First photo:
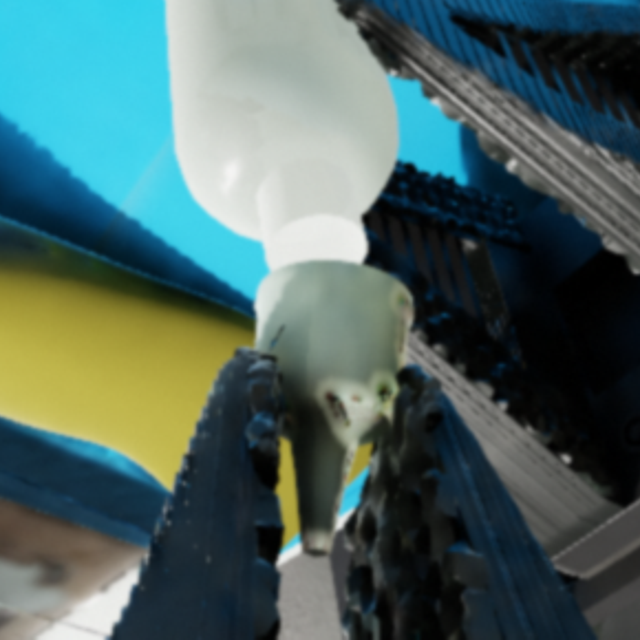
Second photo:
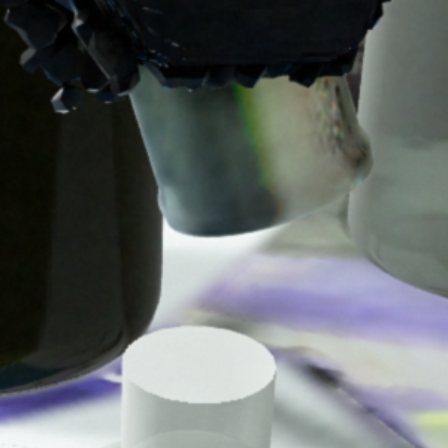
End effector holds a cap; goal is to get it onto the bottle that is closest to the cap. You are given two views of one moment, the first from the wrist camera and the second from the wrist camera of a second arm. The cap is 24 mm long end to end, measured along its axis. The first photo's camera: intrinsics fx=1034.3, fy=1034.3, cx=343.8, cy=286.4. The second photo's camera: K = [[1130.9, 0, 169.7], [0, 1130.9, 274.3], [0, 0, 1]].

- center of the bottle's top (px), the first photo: (317, 252)
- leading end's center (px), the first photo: (335, 300)
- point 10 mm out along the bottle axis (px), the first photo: (331, 322)
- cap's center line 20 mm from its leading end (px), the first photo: (317, 507)
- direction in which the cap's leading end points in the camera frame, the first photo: [0.07, -0.87, 0.49]
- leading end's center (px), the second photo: (267, 187)
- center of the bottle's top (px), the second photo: (199, 362)
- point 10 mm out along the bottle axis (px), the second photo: (204, 230)
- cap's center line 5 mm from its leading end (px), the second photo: (247, 119)
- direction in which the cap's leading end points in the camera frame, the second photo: [0.30, 0.87, 0.38]
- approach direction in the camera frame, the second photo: [-0.02, 0.90, 0.43]
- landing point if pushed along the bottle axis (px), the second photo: (257, 341)
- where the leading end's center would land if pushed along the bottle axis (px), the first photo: (317, 215)
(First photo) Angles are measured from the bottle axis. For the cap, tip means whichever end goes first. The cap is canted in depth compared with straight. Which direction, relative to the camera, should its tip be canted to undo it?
Away from the camera
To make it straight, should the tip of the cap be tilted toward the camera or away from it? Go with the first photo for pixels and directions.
The tip should be tilted 13° away from the camera.
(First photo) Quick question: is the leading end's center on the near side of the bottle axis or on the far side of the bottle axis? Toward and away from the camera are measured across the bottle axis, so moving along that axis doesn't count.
near side
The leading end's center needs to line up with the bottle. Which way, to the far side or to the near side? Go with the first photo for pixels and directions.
far side
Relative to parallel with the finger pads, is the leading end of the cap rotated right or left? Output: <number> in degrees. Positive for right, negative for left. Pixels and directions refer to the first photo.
0
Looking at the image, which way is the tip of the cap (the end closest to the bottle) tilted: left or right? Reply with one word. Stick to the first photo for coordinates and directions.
right
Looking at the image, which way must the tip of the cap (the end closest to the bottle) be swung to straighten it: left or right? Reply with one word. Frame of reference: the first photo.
left
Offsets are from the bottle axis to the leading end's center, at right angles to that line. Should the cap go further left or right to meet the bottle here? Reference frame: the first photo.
left
